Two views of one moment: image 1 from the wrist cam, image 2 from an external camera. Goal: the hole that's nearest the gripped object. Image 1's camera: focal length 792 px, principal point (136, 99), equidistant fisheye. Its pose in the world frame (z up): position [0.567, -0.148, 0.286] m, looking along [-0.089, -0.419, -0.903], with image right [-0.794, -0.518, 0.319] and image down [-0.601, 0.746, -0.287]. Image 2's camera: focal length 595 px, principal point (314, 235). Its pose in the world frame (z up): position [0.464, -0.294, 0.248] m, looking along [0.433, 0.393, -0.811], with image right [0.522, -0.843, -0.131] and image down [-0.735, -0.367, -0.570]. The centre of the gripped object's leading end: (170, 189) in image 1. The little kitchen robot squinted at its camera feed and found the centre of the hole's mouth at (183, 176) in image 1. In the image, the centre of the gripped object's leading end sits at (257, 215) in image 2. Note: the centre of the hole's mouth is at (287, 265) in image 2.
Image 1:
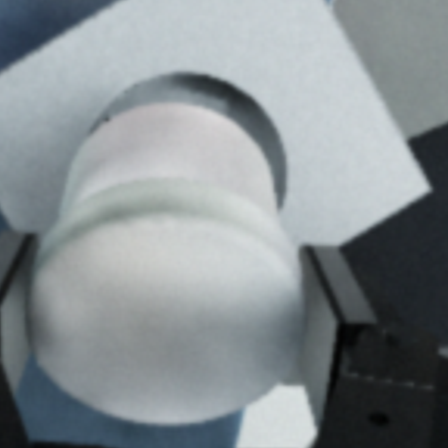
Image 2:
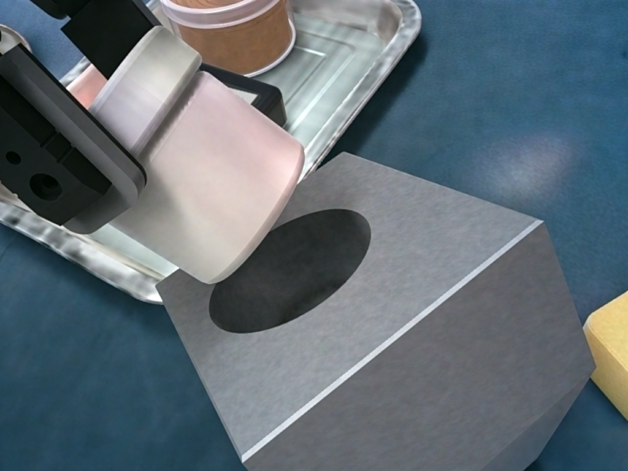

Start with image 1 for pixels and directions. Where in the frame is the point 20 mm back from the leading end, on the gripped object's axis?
(168, 240)

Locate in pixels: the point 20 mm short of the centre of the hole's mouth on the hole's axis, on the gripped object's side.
(182, 188)

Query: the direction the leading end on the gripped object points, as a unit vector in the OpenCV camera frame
[0.05, -0.44, 0.90]

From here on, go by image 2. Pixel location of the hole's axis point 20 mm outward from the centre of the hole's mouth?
(252, 211)

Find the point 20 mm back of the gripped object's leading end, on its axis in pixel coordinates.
(197, 174)

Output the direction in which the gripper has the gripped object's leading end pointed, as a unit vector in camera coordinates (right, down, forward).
[0.78, 0.54, 0.32]

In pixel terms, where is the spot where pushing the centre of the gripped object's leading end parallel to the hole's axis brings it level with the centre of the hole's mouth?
(286, 260)

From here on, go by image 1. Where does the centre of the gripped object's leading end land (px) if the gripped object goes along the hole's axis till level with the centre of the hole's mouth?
(172, 179)

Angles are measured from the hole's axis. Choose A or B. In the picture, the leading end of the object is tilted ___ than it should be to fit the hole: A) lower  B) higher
B

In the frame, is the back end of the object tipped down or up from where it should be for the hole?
down

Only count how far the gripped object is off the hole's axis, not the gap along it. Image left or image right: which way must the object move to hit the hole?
Image right

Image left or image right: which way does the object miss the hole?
Image left

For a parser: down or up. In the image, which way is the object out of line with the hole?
down
